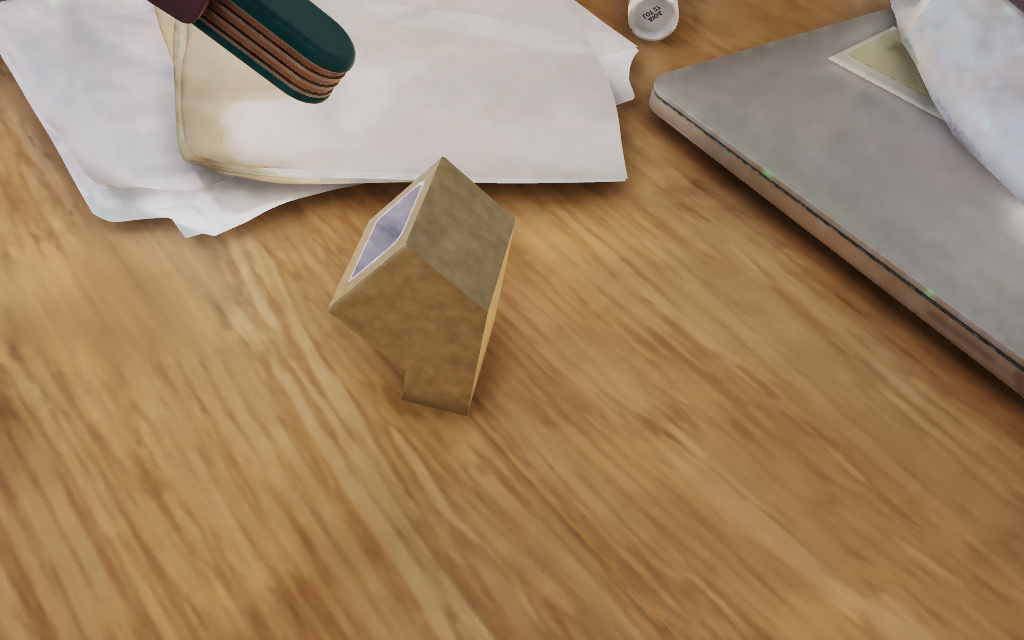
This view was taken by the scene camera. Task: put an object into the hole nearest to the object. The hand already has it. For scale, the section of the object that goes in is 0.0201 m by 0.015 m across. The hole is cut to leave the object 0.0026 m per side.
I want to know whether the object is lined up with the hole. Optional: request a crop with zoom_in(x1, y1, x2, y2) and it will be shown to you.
zoom_in(150, 0, 630, 480)
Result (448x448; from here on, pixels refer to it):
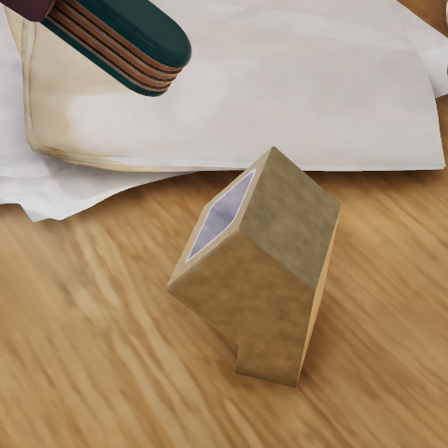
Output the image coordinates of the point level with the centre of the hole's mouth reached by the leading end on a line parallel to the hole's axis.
(269, 152)
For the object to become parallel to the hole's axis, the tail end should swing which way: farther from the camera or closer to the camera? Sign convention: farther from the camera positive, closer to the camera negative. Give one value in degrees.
-2.5
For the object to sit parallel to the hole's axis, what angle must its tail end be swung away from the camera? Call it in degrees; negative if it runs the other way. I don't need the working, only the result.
-2.5
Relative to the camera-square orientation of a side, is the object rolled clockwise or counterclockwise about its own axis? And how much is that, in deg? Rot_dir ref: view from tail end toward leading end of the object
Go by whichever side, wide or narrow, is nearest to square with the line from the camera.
Clockwise, 29.5°
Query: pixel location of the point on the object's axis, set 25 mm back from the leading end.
(99, 13)
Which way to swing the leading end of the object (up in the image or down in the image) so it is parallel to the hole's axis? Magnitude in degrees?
Down, 3.4°
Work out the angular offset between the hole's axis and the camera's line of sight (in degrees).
77.3°
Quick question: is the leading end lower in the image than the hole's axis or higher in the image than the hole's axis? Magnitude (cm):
Higher, 2.1 cm
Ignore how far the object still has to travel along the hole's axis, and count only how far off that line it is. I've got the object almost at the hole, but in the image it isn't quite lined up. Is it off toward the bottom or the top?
top
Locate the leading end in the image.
(179, 74)
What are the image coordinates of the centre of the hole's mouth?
(221, 213)
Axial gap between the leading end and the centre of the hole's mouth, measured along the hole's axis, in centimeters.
3.2 cm
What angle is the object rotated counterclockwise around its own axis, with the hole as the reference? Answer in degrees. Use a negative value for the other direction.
5.3
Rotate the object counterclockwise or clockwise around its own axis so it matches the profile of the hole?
Clockwise
